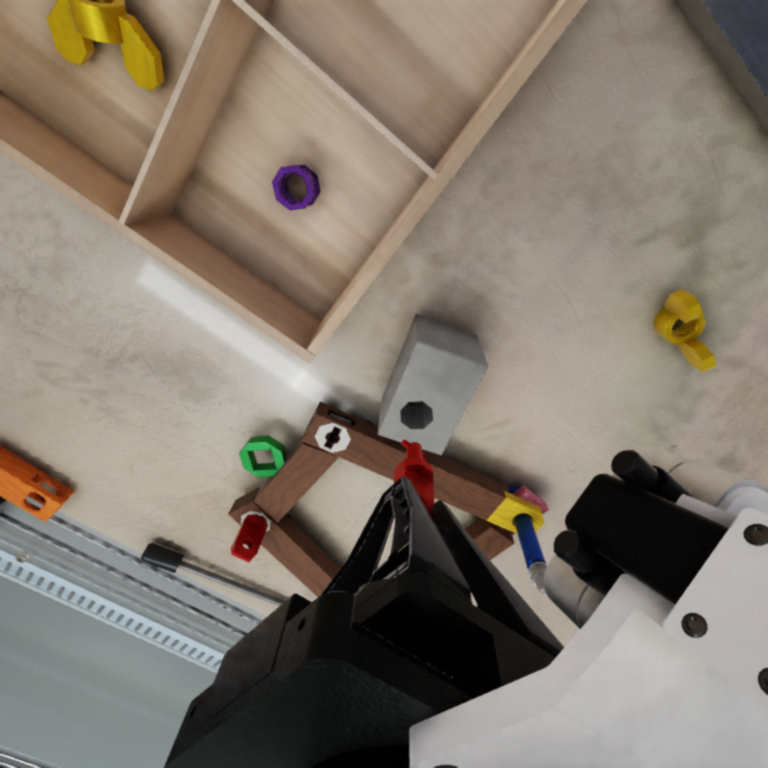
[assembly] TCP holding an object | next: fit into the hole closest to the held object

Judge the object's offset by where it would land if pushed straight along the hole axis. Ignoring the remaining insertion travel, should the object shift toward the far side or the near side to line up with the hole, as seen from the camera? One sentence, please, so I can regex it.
It should shift toward the far side.

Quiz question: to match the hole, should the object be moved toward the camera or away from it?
Away from it
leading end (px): (414, 446)
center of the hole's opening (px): (416, 415)
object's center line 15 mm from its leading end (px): (414, 464)
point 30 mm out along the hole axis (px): (417, 445)
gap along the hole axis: 33.3 mm
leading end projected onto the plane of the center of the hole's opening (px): (413, 413)
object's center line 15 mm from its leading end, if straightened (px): (414, 464)
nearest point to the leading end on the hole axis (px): (417, 449)
